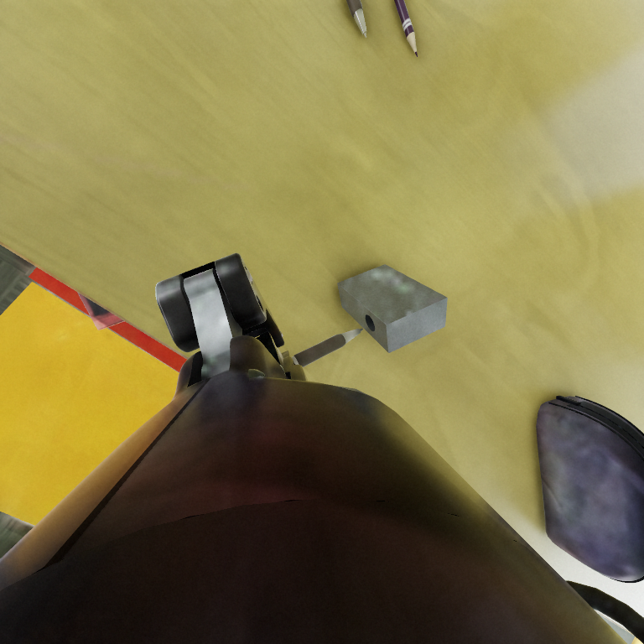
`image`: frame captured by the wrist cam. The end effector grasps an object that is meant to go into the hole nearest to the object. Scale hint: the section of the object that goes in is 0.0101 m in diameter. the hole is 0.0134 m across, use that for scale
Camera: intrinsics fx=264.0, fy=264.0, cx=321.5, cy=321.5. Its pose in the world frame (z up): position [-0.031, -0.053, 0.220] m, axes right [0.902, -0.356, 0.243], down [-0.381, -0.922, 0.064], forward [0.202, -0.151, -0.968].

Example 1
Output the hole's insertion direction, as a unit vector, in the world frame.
[1.00, 0.00, 0.00]

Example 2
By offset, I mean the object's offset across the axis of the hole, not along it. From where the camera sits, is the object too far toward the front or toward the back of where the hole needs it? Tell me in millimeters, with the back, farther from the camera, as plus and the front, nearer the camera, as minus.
+7.0 mm

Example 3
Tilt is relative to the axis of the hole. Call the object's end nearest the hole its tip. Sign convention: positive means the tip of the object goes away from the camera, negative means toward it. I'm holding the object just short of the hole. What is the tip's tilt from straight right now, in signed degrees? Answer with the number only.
9

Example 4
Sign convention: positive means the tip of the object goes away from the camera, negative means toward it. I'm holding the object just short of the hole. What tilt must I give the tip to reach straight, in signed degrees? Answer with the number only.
-9

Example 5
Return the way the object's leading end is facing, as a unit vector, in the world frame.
[0.99, 0.01, -0.16]

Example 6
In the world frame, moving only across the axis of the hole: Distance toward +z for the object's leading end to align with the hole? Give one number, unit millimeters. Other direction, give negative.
6.4

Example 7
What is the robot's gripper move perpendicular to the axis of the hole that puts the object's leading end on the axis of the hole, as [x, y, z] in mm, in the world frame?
[0.0, 3.4, 6.4]

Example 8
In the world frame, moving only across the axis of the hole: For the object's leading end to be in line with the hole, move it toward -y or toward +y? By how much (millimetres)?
3.4 mm +y

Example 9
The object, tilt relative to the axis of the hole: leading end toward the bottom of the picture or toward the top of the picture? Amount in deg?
2° up

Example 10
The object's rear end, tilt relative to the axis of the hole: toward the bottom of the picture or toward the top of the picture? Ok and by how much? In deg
2° down
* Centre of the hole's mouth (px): (370, 323)
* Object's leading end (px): (362, 329)
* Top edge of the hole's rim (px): (366, 314)
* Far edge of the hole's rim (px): (367, 324)
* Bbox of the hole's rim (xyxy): [365, 314, 374, 331]
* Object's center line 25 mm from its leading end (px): (335, 342)
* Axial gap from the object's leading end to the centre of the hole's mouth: 4.7 mm
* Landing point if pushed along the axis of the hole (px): (367, 326)
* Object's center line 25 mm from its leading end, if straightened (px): (333, 342)
